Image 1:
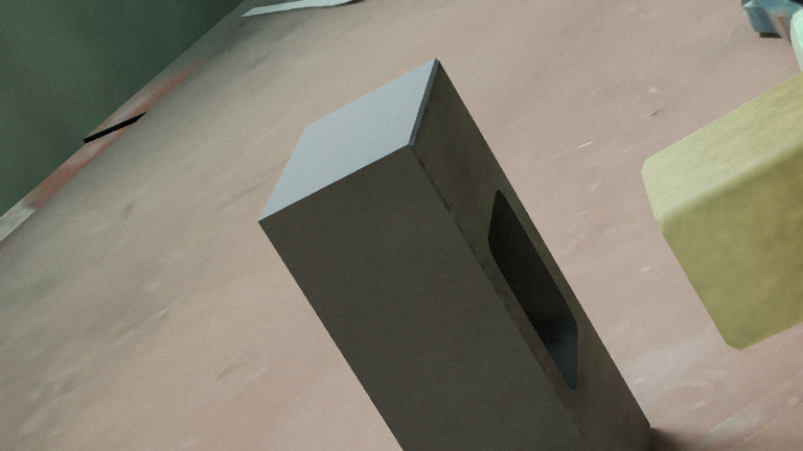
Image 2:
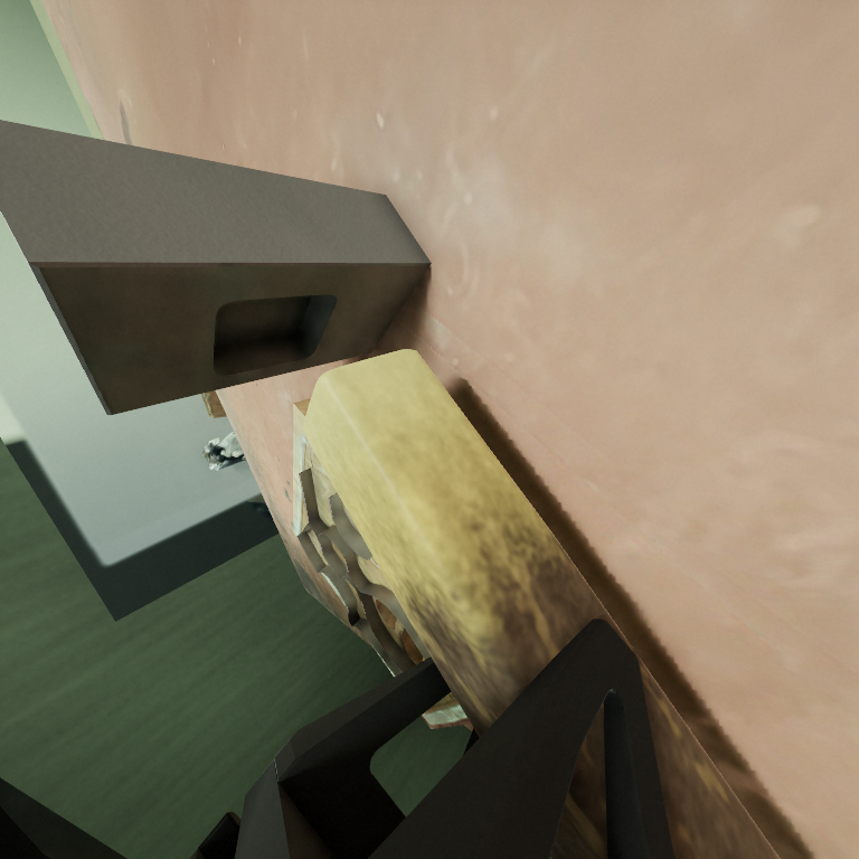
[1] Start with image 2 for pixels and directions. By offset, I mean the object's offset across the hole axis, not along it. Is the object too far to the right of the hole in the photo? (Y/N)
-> Y

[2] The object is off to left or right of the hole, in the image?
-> Right

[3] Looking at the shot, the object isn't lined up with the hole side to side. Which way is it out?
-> Right

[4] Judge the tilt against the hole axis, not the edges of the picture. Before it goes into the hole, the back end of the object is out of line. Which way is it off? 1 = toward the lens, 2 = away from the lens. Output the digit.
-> 1

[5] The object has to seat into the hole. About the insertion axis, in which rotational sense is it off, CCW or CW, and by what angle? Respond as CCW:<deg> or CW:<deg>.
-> CCW:4
